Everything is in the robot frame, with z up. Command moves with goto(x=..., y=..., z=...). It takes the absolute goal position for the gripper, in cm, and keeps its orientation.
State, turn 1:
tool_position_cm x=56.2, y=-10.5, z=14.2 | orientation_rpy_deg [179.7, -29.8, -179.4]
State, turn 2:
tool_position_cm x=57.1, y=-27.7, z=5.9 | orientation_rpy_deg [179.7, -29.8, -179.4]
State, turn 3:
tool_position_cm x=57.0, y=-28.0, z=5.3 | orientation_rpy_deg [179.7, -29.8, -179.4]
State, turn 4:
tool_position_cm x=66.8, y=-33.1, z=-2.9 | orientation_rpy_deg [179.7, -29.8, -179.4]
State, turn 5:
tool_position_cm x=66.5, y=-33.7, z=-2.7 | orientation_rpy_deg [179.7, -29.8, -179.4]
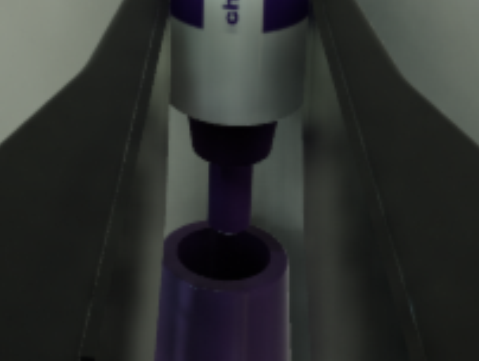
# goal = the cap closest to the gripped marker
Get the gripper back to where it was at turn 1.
goto(x=56.2, y=-10.5, z=14.2)
